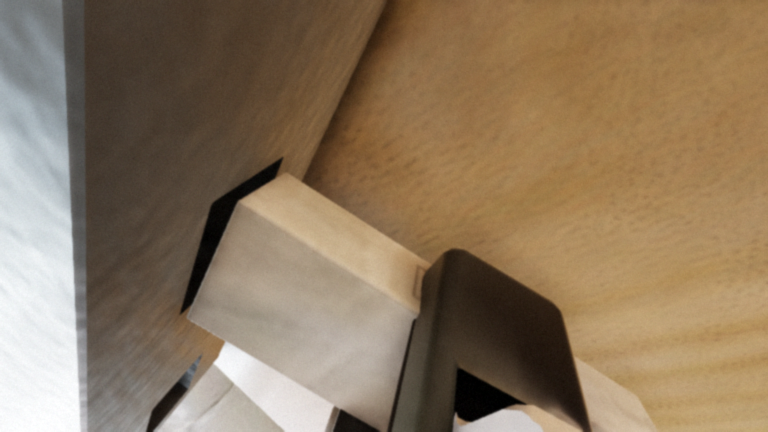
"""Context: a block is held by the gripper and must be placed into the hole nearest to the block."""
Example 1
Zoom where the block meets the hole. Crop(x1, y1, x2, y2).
crop(90, 60, 460, 430)
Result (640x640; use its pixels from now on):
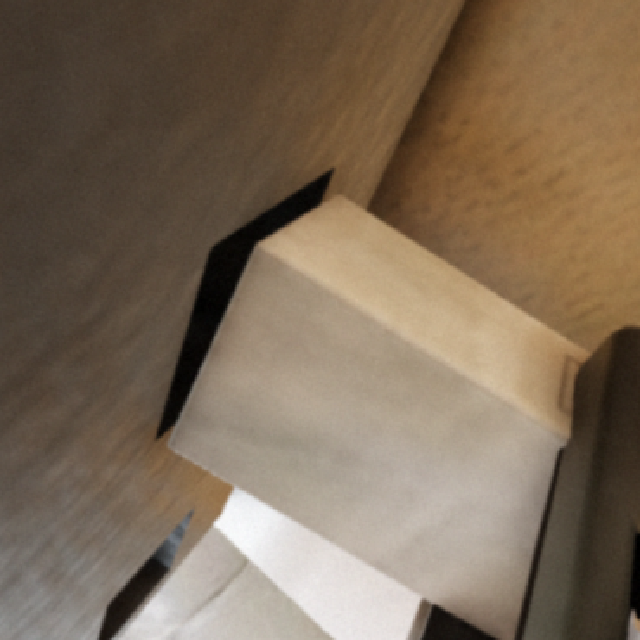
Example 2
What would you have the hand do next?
Twist the block 9° counterclockwise, as seen from its tail end. Then slide it straight in.
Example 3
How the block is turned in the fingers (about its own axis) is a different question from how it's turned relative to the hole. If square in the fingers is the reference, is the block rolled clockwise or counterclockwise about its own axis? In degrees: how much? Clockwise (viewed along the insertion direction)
11° clockwise
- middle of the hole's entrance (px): (244,305)
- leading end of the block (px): (253,316)
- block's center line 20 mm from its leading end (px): (434,427)
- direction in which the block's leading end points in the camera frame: [-0.84, -0.54, -0.07]
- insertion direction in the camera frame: [-0.83, -0.55, -0.05]
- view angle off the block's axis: 77°
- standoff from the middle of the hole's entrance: 1.5 mm
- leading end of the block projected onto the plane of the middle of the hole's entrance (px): (240,307)
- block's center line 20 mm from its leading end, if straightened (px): (431,431)
